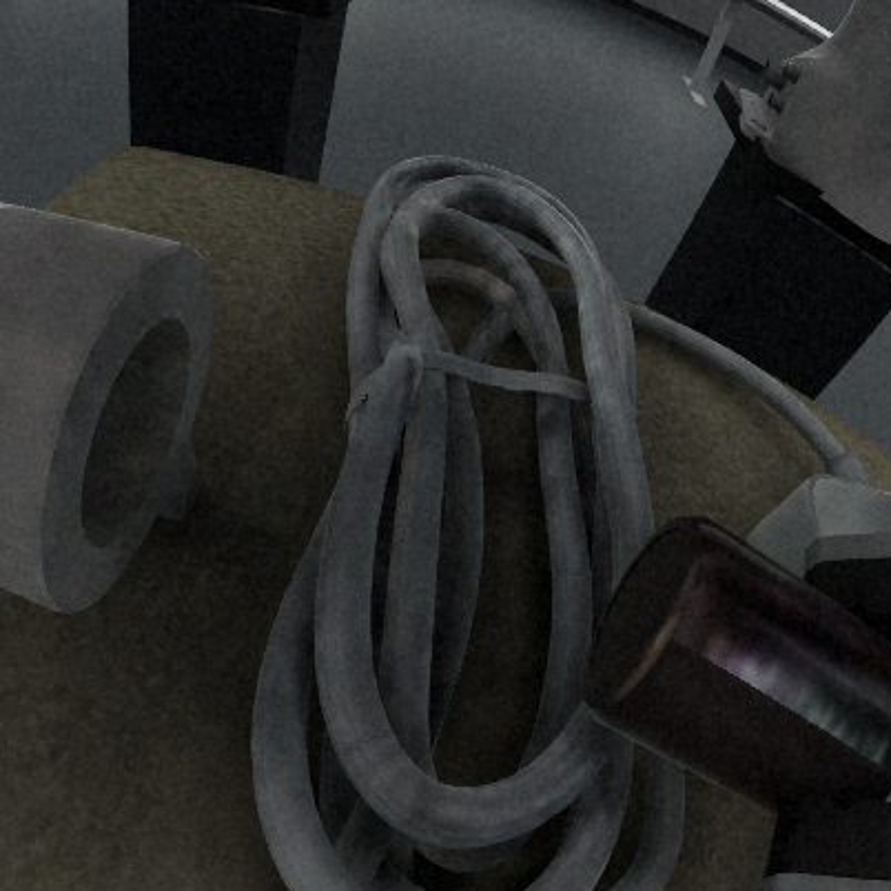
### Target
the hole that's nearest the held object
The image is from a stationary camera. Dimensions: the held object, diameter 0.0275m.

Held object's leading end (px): [637, 610]
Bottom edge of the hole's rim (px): [101, 548]
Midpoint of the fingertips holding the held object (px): [785, 731]
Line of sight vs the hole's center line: 72 degrees
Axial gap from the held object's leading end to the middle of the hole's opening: 64 mm
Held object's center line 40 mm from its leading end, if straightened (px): [852, 702]
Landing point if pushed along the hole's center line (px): [130, 421]

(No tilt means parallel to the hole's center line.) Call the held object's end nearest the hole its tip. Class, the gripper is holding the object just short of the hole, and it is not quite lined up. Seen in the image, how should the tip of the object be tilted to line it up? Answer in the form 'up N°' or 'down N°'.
down 7°

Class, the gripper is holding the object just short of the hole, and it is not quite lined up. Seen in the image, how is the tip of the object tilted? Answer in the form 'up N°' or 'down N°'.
up 7°

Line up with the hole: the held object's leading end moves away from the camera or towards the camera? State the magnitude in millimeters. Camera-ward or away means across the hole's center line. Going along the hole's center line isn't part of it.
Away, 5 mm

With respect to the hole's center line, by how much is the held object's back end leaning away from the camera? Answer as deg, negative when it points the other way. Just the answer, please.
-5
